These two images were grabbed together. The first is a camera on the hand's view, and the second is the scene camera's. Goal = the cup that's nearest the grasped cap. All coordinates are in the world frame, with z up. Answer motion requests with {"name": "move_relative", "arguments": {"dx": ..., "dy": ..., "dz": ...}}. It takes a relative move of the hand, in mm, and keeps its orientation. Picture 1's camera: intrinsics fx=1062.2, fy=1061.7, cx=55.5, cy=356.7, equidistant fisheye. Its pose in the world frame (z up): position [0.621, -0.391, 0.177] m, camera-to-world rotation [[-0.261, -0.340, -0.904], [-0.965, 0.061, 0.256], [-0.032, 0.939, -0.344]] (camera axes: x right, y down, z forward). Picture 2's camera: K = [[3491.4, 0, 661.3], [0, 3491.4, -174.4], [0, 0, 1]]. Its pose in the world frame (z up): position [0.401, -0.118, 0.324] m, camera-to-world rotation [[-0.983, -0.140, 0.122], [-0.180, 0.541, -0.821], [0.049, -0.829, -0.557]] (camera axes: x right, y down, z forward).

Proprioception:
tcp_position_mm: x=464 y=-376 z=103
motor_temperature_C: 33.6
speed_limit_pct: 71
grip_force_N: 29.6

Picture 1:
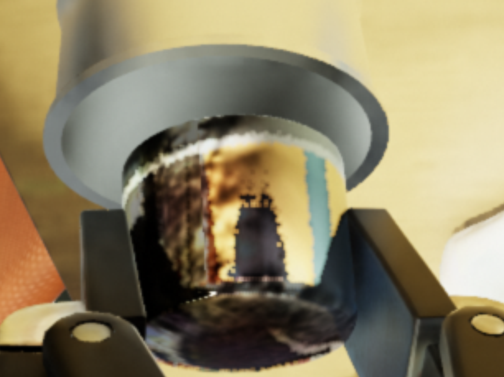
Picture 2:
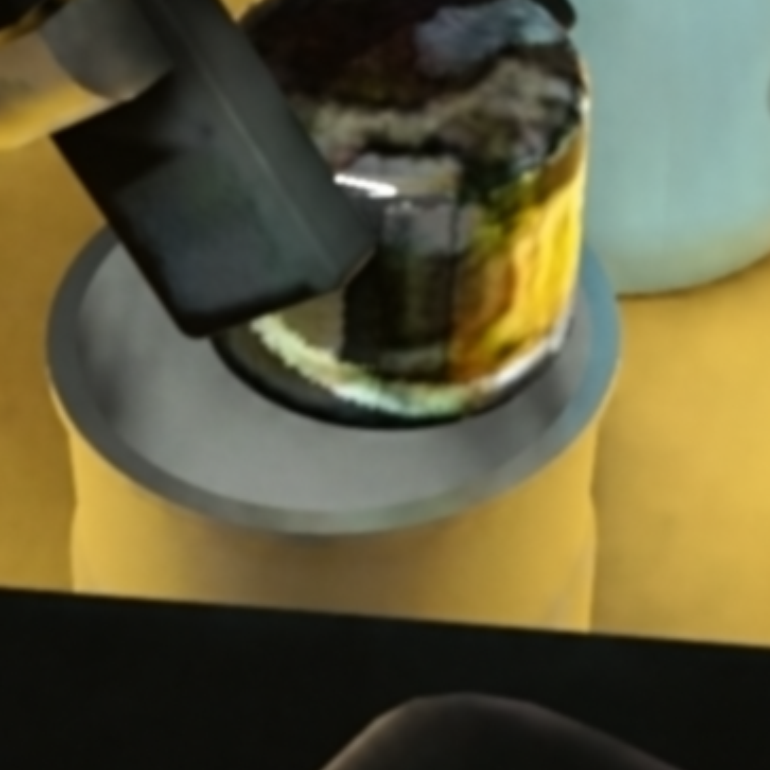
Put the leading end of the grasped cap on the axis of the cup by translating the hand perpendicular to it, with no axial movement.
{"name": "move_relative", "arguments": {"dx": 5, "dy": 2, "dz": 0}}
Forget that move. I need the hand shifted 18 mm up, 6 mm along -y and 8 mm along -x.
{"name": "move_relative", "arguments": {"dx": -8, "dy": -6, "dz": 18}}
